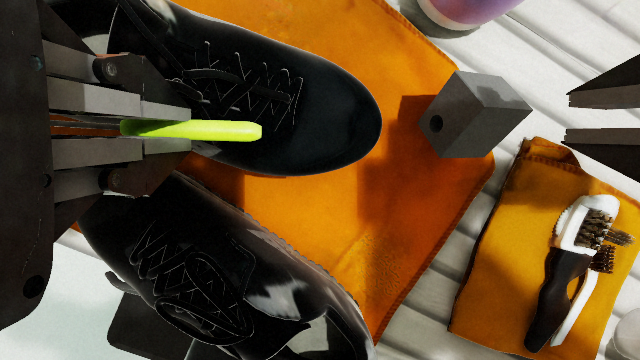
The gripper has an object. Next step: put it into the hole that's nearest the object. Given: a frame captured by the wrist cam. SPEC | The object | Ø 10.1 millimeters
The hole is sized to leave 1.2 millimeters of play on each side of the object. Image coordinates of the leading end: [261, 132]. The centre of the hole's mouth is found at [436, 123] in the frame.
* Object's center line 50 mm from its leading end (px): [155, 127]
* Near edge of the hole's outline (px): [443, 124]
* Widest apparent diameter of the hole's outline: 18 px
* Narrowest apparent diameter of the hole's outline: 13 px
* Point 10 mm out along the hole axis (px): [424, 123]
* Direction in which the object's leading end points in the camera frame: [0.98, 0.01, 0.18]
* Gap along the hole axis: 124.3 mm
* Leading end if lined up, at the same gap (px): [257, 116]
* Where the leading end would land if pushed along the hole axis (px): [443, 135]

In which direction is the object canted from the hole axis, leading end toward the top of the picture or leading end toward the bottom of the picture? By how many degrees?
Down, 1 degree

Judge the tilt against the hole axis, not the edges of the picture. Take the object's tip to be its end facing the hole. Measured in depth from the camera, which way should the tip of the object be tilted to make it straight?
Away from the camera

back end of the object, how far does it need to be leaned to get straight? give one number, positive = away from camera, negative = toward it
-15°

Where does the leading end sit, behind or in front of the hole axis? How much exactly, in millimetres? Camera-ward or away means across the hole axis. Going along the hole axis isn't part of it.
In front, 7.4 mm

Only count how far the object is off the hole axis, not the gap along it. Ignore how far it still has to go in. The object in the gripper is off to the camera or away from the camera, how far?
To the camera, 7.4 mm.
